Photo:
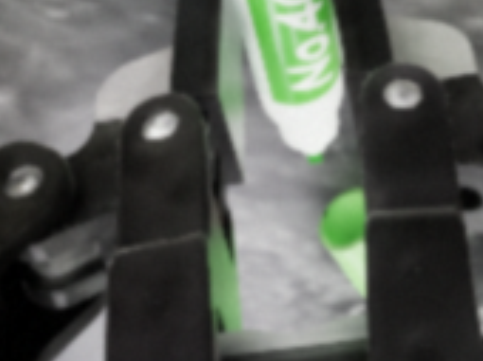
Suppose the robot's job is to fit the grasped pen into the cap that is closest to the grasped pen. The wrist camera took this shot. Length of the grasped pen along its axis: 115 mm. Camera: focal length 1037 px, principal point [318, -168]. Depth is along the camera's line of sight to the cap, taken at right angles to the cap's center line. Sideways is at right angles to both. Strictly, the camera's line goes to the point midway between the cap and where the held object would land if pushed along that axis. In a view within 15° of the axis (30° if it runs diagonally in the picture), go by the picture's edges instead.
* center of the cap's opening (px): [347, 218]
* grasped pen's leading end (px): [315, 156]
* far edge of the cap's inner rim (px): [334, 203]
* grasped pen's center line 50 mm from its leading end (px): [286, 21]
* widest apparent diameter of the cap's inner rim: 58 px
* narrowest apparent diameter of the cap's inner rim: 41 px
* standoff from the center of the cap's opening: 23.2 mm
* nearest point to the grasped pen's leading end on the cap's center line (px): [294, 160]
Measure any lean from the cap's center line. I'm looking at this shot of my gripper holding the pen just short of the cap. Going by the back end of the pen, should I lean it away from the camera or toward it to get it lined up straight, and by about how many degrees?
Away from the camera, 24°
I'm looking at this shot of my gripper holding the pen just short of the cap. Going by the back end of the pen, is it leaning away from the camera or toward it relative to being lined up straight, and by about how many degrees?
Toward the camera, 24°
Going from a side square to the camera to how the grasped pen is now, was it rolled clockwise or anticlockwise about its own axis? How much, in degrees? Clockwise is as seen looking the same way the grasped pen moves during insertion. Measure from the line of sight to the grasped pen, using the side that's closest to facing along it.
Hard to tell from this view: somewhere between 16 degrees clockwise and 13 degrees anticlockwise. I'd look again from closer, or from another side.
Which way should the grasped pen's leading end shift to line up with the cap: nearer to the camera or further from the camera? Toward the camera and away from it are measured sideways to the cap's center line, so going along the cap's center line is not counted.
further
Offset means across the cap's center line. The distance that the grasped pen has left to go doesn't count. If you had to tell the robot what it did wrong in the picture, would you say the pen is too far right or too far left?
I'd say it's too far right.
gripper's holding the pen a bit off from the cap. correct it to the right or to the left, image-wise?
to the left
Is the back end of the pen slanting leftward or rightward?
It slants rightward.
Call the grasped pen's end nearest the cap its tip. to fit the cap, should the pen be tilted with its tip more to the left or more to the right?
right
